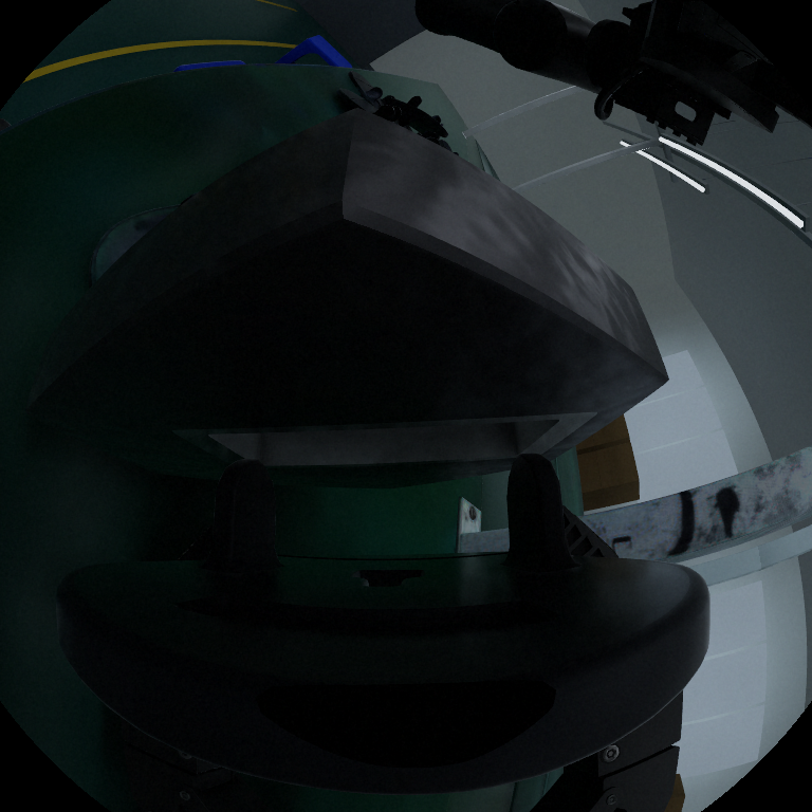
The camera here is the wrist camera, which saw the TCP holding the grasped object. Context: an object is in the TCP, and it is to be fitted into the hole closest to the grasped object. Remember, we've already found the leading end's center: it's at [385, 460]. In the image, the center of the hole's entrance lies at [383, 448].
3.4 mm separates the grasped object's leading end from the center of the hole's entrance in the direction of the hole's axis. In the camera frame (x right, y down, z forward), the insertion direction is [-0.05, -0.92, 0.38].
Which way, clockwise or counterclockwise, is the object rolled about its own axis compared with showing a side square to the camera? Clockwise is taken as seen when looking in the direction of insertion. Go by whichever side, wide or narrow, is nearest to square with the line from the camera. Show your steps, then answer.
Across its leading end, its midline runs from [243, 460] to [536, 454]
Square to the camera, that would run from [239, 457] to [532, 456]
So it's rolled about 4° counterclockwise
=> counterclockwise

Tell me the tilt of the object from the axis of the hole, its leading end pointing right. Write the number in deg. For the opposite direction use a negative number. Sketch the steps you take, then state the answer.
Leading end at [385, 460]
20 mm back along its center line: [387, 560]
If it were straight, that would be at [390, 560]
The difference has a component of 2.9 px left
At about 5.22 px/mm, that's 2.9 / 5.22 = 0.6 mm
Its tail end leans asin(0.6 / 20) = 2° that way, so its leading end points right
=> 2

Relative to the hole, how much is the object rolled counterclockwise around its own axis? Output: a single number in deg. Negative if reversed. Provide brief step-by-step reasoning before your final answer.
Across its leading end, its midline runs from [243, 460] to [536, 454]
Matched to the hole, that would run from [241, 459] to [534, 455]
So it's rolled about 1° counterclockwise
=> 1

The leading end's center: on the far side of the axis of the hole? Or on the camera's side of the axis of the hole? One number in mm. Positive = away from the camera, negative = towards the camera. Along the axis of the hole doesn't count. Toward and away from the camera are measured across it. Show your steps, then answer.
Leading end at [385, 460], hole at [383, 448]
Gap along the axis ≈ 3.4 mm
Pushed straight in, it lands at [385, 444]
Its miss has a component of 4.3 px towards the camera
Scale that way ≈ 1.28 px/mm
Offset = 4.3 / 1.28 = 3.4 mm
=> -3.4

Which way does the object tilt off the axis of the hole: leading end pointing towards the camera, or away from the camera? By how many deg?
0°
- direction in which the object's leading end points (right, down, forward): [-0.02, -0.93, 0.37]
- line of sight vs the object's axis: 77°
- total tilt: 2°
